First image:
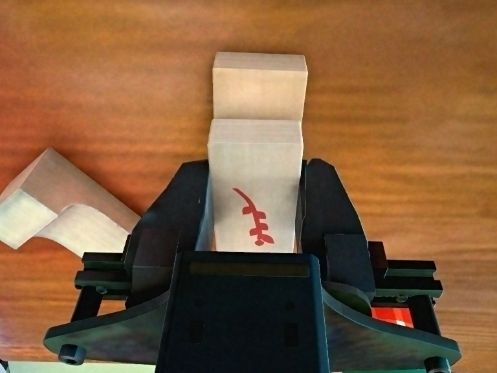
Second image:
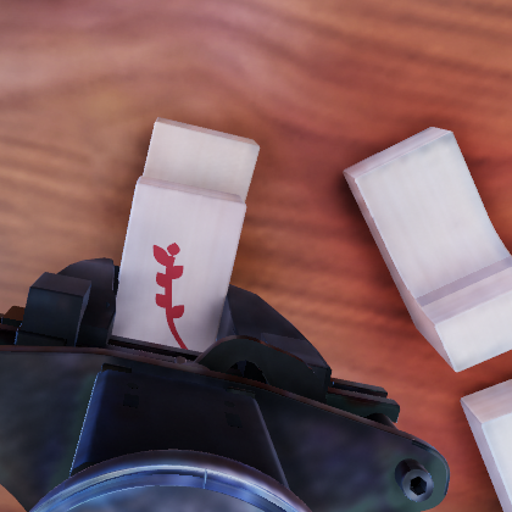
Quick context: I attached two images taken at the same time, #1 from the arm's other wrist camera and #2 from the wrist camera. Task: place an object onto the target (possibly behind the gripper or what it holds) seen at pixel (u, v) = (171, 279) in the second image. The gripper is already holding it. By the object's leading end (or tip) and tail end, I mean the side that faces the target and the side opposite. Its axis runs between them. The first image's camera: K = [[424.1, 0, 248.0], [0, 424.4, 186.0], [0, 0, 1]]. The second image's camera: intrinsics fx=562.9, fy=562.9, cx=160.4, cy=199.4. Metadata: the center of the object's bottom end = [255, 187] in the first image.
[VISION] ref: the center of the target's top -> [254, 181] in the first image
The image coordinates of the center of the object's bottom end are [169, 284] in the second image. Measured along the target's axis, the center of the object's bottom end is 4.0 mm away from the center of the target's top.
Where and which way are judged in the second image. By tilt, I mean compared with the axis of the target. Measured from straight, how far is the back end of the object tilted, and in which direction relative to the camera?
3°, toward the camera
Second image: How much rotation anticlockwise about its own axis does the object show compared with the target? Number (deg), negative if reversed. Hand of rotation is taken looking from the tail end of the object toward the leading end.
2
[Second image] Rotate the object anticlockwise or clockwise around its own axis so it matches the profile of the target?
clockwise
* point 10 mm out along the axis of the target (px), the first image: [254, 198]
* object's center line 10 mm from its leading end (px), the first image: [255, 206]
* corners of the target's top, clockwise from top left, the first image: [211, 66], [309, 70], [285, 263], [215, 260]
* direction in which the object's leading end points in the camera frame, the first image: [0.03, -0.66, 0.75]
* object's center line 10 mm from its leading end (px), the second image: [169, 296]
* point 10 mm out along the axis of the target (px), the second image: [170, 292]
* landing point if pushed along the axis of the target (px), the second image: [169, 279]
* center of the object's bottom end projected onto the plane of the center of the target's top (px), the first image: [255, 181]
